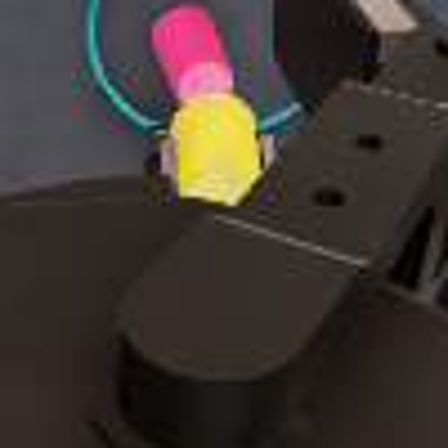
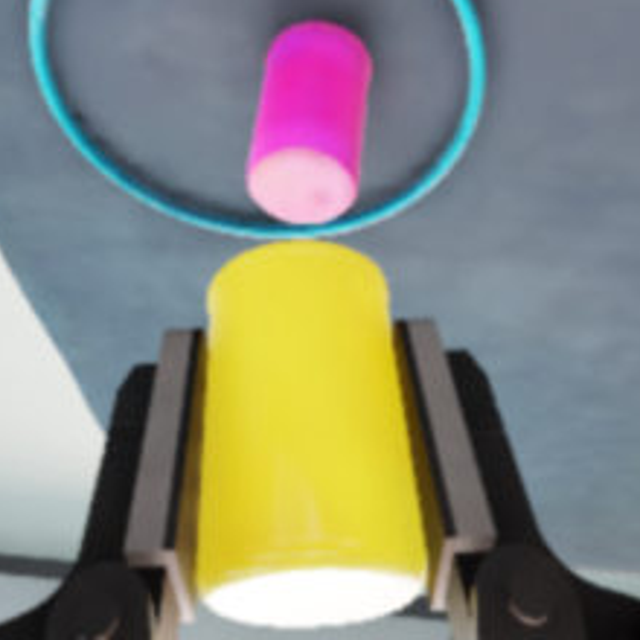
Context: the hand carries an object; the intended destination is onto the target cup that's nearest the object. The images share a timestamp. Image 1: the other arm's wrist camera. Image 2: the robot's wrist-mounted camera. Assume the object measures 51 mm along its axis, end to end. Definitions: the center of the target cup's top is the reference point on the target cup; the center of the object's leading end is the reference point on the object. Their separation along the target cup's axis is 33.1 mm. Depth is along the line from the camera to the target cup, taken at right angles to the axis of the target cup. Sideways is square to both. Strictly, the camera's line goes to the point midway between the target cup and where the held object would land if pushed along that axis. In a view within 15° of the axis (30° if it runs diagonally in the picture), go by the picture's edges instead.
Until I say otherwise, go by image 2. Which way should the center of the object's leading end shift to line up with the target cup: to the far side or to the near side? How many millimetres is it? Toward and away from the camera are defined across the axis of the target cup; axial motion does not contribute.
Far side, 3 mm
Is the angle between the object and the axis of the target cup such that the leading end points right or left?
Left
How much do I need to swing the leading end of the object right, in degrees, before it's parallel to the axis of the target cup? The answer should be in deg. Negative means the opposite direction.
9
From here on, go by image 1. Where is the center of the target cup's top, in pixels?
(204, 87)
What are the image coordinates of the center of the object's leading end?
(213, 128)
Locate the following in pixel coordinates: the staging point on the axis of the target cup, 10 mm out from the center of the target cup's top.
(208, 97)
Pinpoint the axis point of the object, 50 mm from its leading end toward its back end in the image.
(220, 194)
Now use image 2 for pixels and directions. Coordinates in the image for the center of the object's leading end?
(297, 297)
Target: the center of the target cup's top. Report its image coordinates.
(301, 190)
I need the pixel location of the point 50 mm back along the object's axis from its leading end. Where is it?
(313, 588)
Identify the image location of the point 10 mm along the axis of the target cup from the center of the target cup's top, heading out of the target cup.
(296, 220)
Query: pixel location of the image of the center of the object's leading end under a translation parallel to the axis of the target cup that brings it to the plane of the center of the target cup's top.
(311, 184)
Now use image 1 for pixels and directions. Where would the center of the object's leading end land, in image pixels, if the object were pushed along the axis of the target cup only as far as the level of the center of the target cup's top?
(198, 91)
